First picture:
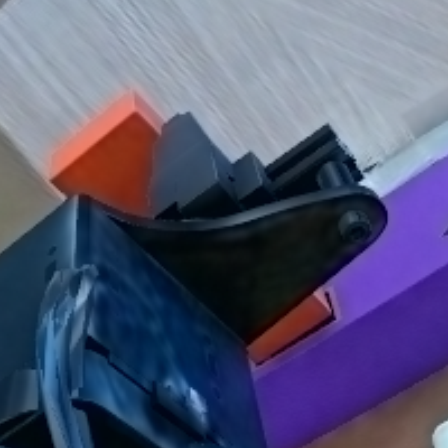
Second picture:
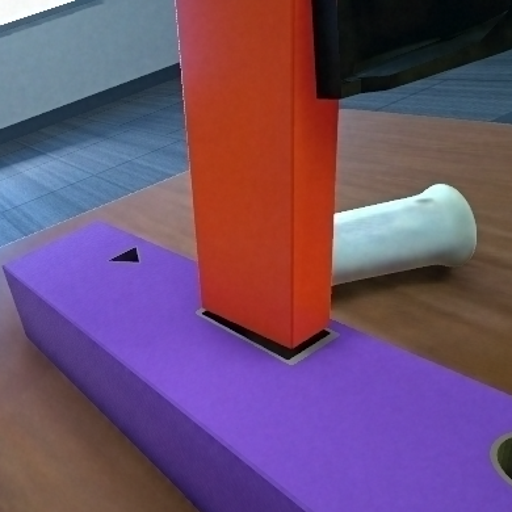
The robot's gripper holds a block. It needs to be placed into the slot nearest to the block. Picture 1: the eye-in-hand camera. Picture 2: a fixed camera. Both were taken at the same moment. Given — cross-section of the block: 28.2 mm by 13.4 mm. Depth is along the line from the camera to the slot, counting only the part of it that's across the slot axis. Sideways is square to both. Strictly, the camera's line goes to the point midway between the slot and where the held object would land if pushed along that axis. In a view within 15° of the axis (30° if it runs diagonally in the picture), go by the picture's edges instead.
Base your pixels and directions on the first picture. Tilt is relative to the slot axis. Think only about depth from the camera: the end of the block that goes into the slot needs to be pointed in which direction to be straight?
Toward the camera
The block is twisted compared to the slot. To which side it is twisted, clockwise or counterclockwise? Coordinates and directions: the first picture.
Counterclockwise
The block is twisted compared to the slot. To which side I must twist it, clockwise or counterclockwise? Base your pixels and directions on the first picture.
Clockwise
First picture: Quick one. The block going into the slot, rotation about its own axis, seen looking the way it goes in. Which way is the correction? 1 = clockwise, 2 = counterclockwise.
1
